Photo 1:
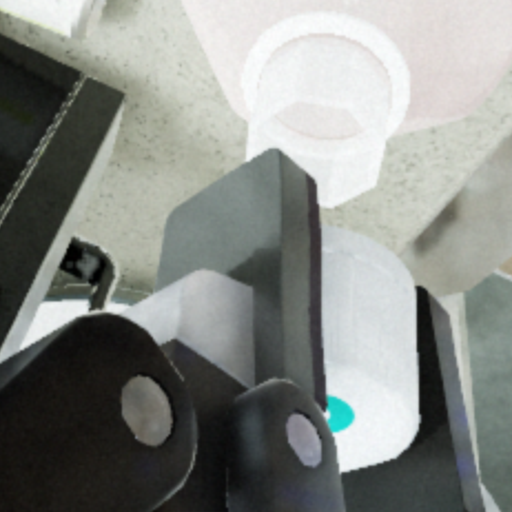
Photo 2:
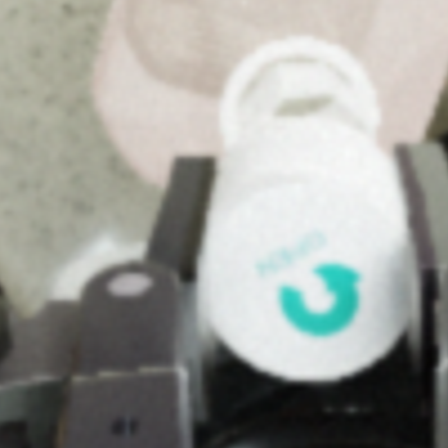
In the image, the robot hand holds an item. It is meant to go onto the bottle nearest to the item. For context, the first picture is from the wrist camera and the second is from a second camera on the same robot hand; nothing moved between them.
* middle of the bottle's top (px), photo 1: (313, 154)
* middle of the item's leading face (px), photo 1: (308, 293)
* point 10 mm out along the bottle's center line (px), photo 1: (308, 191)
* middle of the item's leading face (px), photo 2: (306, 213)
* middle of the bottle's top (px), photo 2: (312, 150)
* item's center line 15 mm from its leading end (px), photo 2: (308, 253)
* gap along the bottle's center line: 29.0 mm
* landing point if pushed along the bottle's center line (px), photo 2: (290, 147)
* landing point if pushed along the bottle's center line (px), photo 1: (323, 171)
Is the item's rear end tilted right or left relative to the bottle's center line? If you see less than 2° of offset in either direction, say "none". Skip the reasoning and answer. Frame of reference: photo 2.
left
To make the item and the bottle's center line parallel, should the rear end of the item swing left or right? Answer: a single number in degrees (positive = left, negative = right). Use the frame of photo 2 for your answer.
-5
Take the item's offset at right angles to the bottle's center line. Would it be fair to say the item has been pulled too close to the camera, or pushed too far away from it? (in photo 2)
pulled
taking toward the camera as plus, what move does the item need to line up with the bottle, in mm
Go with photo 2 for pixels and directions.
-1.7 mm
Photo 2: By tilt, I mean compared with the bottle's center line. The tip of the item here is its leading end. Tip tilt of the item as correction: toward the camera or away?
As correction, the tip should be tilted 3° toward the camera.
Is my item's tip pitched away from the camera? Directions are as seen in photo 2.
Yes.
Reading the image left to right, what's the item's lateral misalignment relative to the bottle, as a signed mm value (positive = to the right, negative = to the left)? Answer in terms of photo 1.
+2.2 mm
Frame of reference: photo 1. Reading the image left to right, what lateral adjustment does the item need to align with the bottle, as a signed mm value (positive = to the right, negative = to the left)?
-2.2 mm
